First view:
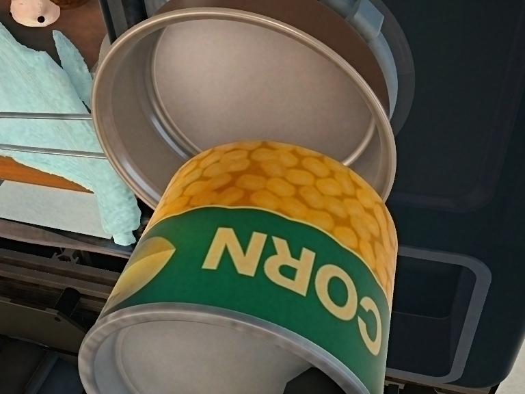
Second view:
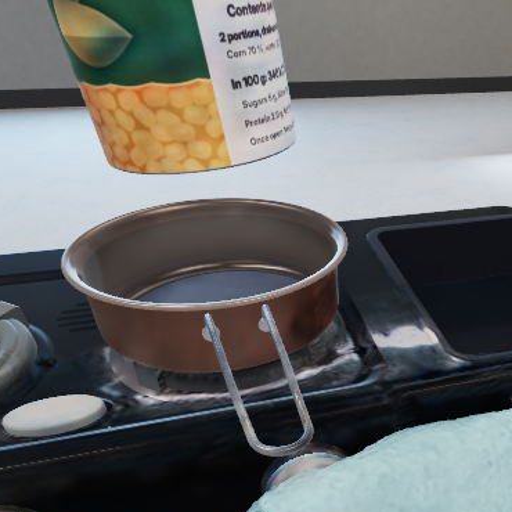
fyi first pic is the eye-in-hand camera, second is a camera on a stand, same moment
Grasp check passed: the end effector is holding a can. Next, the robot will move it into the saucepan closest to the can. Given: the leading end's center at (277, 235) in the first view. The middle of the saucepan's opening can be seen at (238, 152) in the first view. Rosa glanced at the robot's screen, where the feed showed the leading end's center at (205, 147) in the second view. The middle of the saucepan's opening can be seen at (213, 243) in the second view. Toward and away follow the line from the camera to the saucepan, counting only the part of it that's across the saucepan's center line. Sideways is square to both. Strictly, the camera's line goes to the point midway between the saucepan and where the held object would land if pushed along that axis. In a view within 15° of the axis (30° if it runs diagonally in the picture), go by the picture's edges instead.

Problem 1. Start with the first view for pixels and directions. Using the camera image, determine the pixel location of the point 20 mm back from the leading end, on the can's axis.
(260, 289)
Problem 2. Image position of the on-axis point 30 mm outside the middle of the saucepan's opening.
(208, 221)
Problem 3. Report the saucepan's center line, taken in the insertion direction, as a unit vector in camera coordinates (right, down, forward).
[0.26, -0.69, 0.67]
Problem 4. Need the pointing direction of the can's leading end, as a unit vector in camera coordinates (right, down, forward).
[0.23, -0.65, 0.73]
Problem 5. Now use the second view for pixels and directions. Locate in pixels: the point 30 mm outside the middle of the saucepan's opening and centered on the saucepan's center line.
(196, 157)
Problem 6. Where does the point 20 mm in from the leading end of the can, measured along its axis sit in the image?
(189, 85)
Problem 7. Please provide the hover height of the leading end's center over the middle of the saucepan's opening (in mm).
28.2
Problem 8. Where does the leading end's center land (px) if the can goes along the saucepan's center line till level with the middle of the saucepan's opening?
(220, 223)
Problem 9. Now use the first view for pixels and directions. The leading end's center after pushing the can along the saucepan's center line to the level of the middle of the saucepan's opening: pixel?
(298, 168)
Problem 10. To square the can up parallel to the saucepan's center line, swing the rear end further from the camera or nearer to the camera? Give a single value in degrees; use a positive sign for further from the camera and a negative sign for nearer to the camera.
4
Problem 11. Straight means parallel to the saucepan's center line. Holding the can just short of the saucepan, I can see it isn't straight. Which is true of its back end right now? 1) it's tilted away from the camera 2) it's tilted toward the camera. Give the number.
2
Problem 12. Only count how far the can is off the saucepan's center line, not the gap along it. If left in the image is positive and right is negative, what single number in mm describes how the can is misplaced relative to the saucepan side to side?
-19.4 mm
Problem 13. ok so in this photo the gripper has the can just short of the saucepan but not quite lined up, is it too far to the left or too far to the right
too far to the right
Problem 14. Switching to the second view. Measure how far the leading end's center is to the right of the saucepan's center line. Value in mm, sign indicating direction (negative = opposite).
3.7
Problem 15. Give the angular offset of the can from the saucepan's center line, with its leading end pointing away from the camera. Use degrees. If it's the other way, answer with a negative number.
-2
